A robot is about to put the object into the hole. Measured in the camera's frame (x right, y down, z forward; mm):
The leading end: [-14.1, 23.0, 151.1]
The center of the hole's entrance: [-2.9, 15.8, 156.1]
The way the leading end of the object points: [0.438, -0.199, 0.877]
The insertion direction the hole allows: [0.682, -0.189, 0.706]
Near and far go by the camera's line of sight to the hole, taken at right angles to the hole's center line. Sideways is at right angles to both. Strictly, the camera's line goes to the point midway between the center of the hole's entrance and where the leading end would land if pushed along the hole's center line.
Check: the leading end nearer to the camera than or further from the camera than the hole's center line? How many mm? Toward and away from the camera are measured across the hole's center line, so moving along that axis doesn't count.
further, 6 mm

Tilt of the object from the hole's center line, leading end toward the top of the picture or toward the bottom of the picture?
up

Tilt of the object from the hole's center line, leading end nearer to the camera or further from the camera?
further

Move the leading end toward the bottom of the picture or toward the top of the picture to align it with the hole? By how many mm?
up, 3 mm
